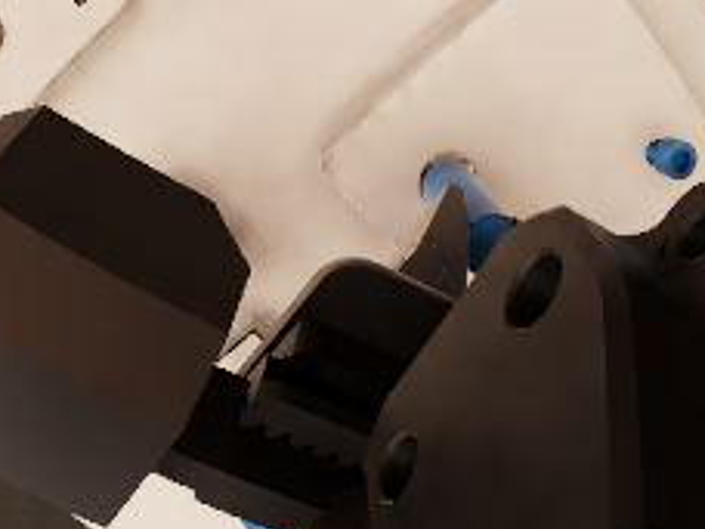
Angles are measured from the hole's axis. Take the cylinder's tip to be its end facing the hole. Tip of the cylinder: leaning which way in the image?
Right
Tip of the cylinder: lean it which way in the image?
Left
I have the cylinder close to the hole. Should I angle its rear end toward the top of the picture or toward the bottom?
Top
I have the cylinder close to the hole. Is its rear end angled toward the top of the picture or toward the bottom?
Bottom
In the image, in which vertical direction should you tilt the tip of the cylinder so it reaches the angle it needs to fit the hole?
Down
